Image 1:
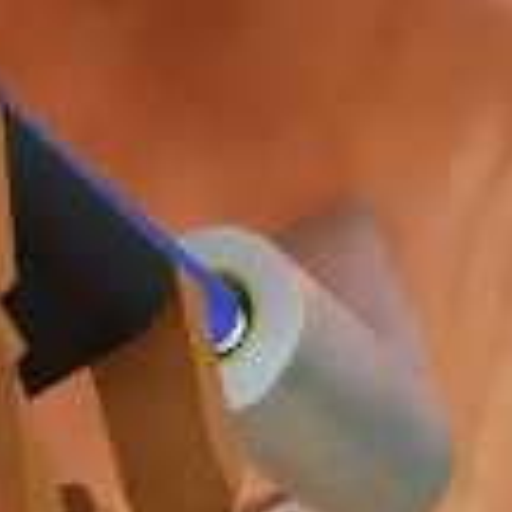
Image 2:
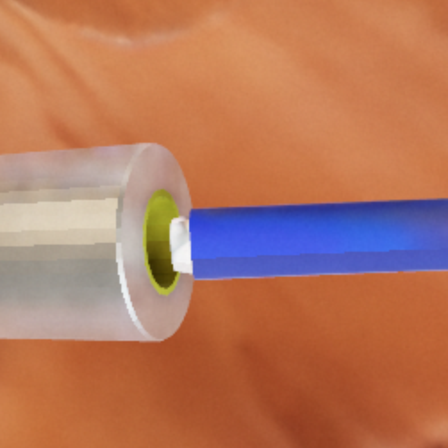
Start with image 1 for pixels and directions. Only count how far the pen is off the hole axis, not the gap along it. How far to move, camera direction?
6 mm away from the camera.
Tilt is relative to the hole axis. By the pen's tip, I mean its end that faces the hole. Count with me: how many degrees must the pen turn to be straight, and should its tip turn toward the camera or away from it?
14 degrees, away from the camera.
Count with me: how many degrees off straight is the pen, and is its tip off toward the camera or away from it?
14 degrees, toward the camera.
